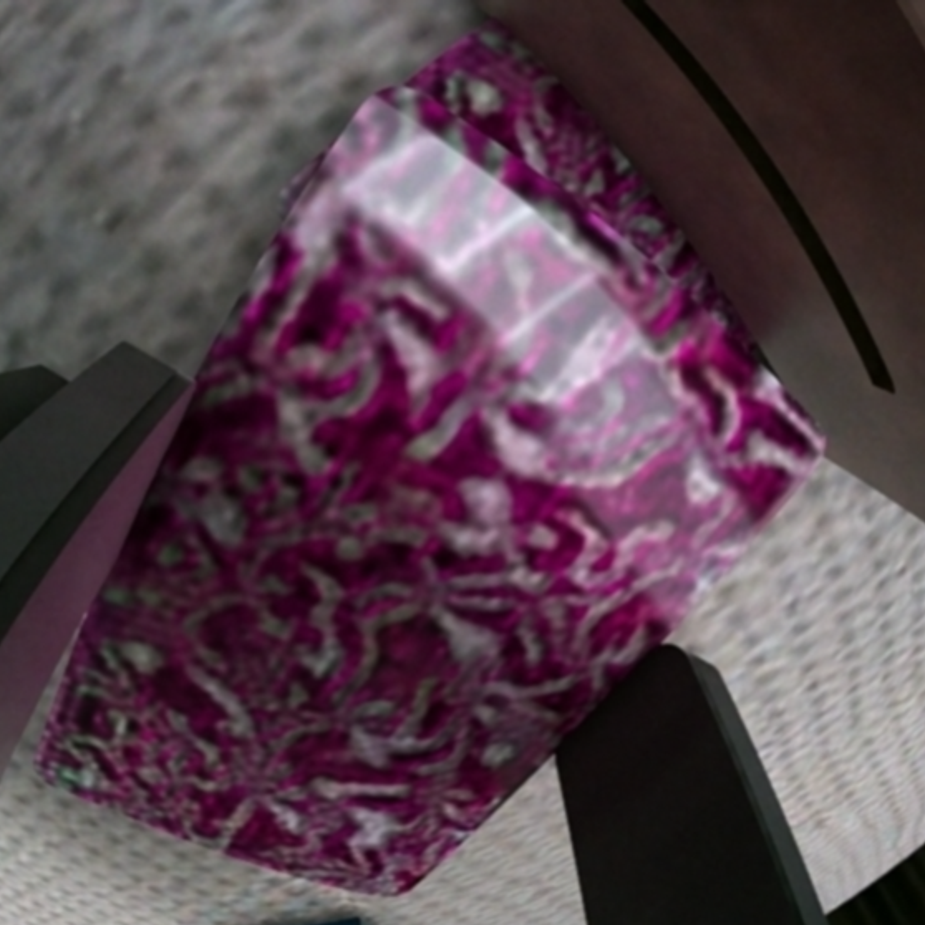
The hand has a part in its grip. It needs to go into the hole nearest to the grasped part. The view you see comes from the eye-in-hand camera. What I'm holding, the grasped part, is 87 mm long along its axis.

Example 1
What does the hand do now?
Swing the part's back end 12 degrees toward the top of the picture, pivoting on its leading end. Move the part 2.5 mm toward the top of the picture and 3.6 mm toward the viewer. Then guide it straight in.
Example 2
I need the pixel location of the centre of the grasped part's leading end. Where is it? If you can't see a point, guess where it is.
(662, 271)
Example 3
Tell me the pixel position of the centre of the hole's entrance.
(753, 147)
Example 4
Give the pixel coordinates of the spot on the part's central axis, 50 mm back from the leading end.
(358, 689)
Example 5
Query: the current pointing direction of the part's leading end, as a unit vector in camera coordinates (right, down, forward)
[0.55, -0.80, -0.24]
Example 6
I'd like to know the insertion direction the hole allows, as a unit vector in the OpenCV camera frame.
[0.71, -0.67, -0.22]
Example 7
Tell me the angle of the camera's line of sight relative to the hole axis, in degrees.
59 degrees
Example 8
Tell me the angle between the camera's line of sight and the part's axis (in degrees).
76 degrees
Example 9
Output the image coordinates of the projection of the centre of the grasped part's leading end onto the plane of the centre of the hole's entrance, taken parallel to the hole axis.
(759, 181)
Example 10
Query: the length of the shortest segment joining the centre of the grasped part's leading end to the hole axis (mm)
4.4 mm
